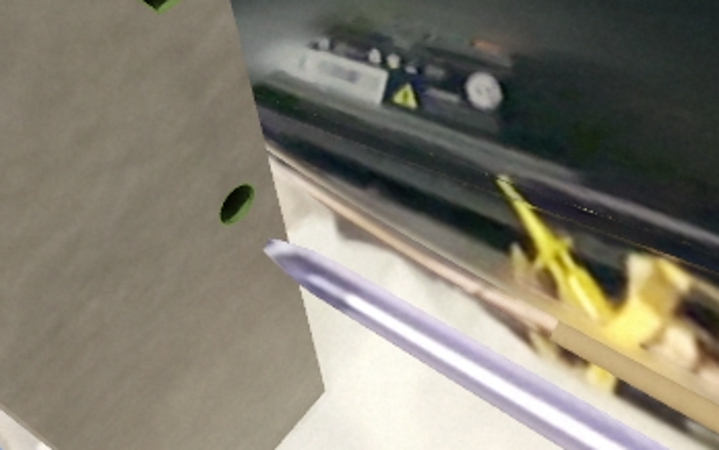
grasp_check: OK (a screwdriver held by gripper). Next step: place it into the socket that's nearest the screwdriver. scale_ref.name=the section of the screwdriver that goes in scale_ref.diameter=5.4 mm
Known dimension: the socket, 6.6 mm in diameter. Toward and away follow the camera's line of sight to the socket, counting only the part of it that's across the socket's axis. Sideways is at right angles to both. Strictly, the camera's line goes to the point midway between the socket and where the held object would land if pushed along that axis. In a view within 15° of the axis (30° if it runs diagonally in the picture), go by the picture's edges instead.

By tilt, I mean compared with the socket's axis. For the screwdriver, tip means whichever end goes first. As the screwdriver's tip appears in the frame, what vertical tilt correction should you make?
Tip tilted up
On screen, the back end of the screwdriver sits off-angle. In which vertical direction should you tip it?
Down
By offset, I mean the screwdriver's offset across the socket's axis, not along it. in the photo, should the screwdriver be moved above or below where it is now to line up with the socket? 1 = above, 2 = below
1
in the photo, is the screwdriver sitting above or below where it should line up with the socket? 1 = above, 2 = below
2
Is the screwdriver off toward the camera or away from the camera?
away from the camera
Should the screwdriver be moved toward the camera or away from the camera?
toward the camera
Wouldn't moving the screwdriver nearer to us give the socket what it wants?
Yes
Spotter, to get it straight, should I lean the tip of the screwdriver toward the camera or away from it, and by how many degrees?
Away from the camera, 11°
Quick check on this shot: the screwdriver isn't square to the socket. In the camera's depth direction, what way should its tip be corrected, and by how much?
Away from the camera, 11°
